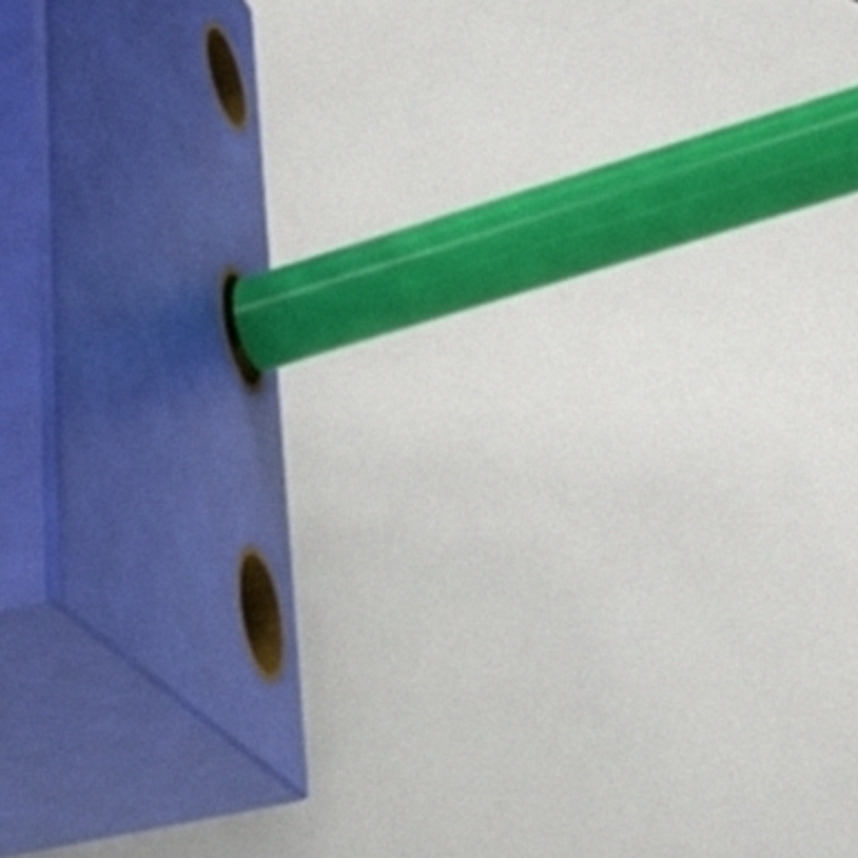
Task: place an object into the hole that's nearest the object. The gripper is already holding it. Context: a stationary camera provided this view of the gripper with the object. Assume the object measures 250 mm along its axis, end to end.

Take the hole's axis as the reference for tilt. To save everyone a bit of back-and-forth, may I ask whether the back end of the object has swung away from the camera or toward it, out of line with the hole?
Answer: Toward
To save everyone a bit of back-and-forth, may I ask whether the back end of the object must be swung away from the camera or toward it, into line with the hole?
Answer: Away
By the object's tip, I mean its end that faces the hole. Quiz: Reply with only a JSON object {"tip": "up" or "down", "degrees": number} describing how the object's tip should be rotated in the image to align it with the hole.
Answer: {"tip": "up", "degrees": 3}
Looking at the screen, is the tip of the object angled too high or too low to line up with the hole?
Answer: Too low
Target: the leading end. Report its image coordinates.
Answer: (253, 325)
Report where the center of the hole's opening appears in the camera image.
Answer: (242, 329)
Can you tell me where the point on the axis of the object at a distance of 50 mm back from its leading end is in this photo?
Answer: (807, 162)
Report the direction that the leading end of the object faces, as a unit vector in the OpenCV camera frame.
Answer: [-0.93, 0.24, 0.28]
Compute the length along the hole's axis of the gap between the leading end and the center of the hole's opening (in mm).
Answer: 1.1 mm
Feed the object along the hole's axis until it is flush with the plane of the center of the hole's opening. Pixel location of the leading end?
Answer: (242, 328)
